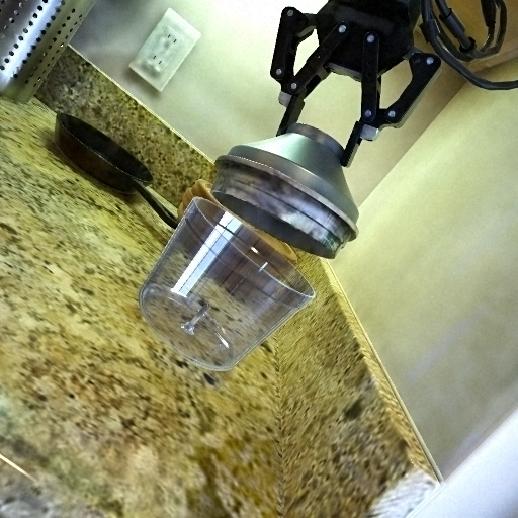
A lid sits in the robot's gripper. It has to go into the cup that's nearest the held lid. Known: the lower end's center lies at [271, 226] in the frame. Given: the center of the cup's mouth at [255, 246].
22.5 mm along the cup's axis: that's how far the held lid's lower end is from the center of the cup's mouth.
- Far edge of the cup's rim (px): [262, 237]
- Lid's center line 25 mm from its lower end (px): [285, 201]
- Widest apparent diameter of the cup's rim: 151 px
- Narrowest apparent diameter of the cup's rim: 25 px
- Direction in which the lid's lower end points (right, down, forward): [-0.47, 0.88, -0.07]
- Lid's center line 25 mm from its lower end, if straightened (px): [290, 204]
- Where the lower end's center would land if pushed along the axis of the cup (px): [255, 246]
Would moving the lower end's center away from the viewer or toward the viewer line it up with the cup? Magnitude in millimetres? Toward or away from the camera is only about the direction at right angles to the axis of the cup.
Can't tell exactly from this view: somewhere between 18.0 mm toward and 4.0 mm away. A closer look or another angle would help.
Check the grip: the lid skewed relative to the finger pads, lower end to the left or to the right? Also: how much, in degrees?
0.0 degrees
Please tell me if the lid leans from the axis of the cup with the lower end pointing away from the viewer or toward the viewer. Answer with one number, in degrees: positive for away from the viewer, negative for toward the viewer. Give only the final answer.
-14.7
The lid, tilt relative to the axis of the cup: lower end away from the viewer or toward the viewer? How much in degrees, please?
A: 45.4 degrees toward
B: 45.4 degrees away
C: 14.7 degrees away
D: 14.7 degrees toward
D
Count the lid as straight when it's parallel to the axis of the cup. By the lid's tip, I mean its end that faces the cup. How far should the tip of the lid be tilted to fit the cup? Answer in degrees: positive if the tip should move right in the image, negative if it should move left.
-11.1°
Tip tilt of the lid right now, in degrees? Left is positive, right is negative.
-11.1°
